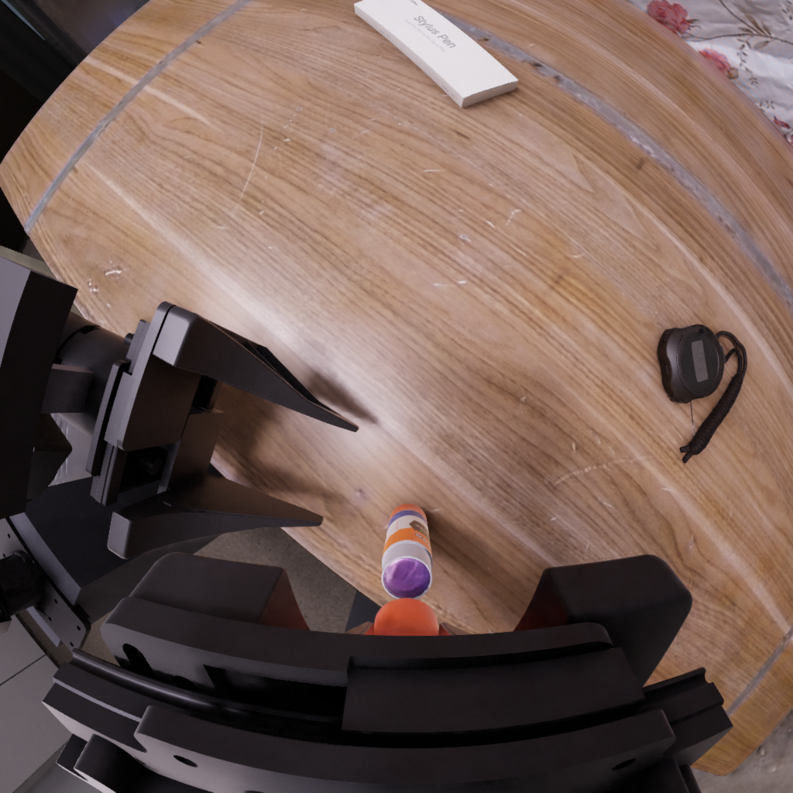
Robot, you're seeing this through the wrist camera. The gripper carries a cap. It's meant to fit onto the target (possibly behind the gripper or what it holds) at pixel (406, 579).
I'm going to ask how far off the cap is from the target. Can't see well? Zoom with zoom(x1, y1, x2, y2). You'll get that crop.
zoom(340, 530, 470, 660)
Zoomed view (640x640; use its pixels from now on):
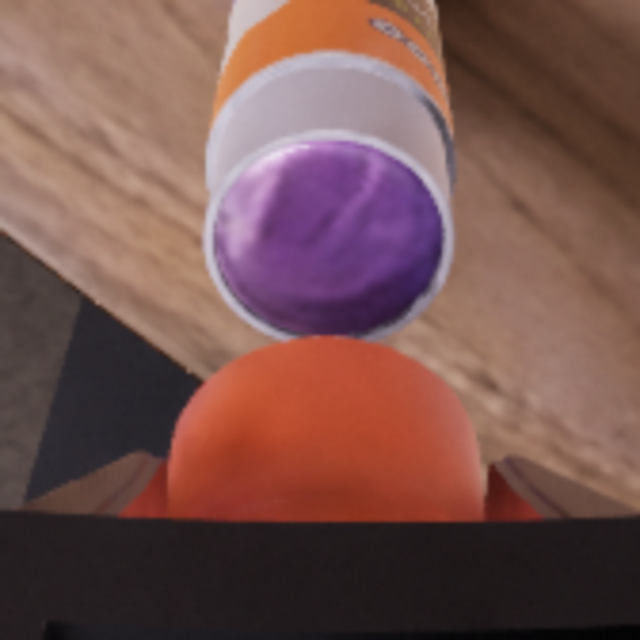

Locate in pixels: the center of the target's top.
(329, 243)

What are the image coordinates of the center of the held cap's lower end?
(324, 465)

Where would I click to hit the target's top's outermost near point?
(331, 130)

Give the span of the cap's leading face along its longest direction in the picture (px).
308

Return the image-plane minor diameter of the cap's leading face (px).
249

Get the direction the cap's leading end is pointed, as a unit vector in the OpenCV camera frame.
[0.02, 0.03, 1.00]

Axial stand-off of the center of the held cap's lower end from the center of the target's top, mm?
24.3 mm

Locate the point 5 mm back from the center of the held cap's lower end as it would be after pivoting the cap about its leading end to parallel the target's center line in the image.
(323, 494)

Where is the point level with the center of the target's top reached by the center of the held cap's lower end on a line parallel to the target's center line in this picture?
(327, 339)

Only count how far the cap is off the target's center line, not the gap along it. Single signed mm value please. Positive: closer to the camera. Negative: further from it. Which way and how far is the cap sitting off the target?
-11.0

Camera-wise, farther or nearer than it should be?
Farther

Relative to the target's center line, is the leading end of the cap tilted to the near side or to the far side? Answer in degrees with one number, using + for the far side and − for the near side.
1

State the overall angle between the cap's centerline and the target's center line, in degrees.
1
